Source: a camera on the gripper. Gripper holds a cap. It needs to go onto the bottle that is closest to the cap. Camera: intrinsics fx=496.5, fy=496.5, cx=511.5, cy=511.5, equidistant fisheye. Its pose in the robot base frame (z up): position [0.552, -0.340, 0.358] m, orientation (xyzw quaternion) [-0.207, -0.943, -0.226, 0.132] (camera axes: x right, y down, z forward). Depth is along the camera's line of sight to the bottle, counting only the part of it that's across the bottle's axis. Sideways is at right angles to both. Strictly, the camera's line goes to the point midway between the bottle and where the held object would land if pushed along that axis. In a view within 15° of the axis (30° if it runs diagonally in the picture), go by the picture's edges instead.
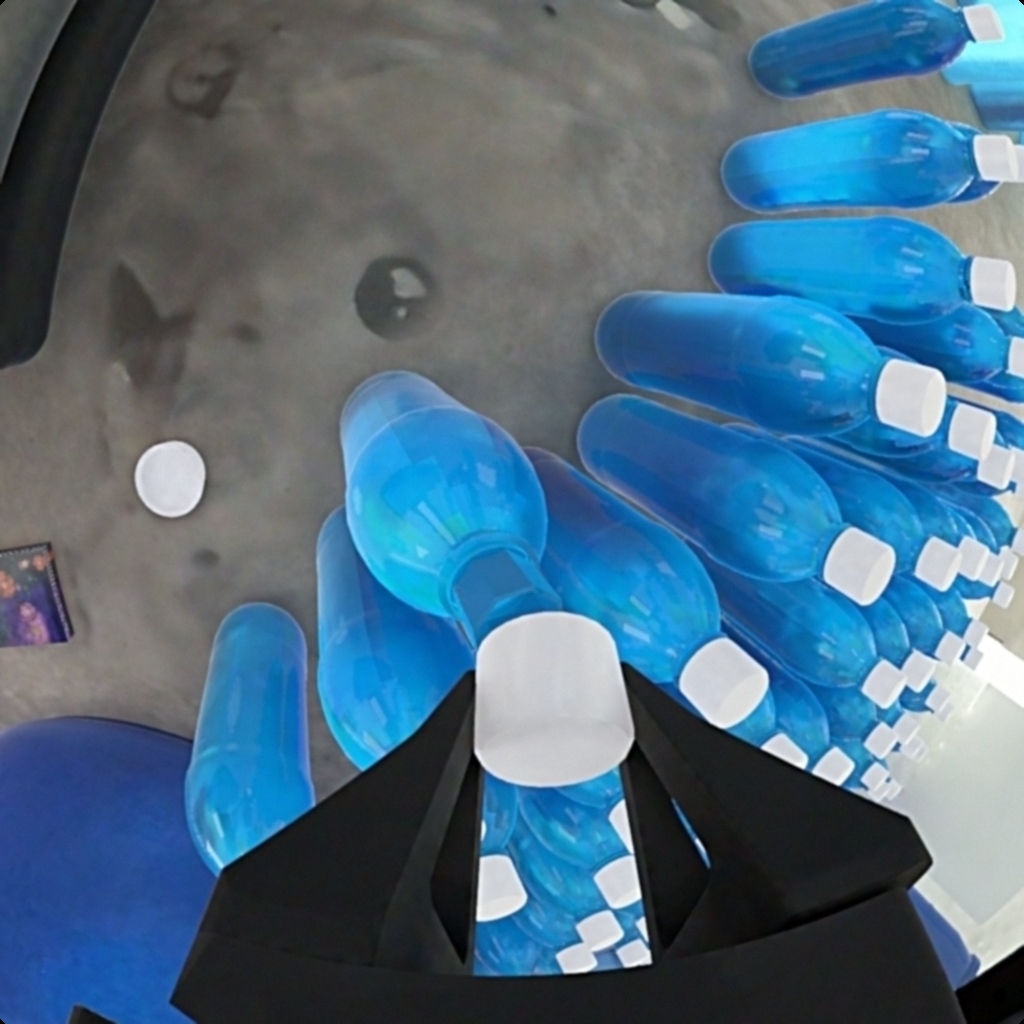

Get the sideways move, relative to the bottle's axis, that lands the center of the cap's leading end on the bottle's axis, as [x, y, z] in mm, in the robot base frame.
[0.7, 3.7, 0.0]

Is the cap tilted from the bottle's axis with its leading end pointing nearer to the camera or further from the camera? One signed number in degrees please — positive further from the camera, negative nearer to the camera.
-1

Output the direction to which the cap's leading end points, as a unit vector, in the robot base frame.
[-0.35, -0.06, -0.93]

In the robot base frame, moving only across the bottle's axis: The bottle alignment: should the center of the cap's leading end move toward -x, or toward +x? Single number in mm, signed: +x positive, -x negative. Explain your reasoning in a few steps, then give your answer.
Move to the right ≈ -1.1 mm, along [-1.00, -0.10, 0.00]
Move further from the camera ≈ 3.6 mm, along [-0.10, 1.00, 0.00]
x: -1.1 × -1.0 + 3.6 × -0.1 = 0.7 mm
=> 0.7

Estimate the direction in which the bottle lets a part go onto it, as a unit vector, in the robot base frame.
[0.00, 0.00, -1.00]

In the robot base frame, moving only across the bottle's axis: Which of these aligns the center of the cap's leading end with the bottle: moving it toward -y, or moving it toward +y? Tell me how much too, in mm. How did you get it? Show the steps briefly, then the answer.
Move to the right ≈ -1.1 mm, along [-1.00, -0.10, 0.00]
Move further from the camera ≈ 3.6 mm, along [-0.10, 1.00, 0.00]
y: -1.1 × -0.1 + 3.6 × 1.0 = 3.7 mm
=> +y, 3.7 mm

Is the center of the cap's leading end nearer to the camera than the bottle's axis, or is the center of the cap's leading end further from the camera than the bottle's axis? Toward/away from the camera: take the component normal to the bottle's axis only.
nearer

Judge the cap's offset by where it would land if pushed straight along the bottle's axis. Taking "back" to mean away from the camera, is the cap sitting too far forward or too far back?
too far forward

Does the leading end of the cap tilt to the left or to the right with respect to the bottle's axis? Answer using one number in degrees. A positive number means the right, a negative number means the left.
21

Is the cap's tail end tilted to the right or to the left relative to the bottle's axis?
left

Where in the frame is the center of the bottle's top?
(520, 629)

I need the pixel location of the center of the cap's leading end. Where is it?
(546, 660)

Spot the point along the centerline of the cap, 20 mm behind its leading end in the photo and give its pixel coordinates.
(554, 738)

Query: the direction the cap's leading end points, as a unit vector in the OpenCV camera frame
[-0.03, -0.55, 0.83]

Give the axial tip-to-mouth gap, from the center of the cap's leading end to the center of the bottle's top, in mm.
17.7 mm

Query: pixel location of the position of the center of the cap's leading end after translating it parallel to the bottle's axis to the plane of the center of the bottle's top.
(518, 617)

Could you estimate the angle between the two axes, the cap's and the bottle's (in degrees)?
21°
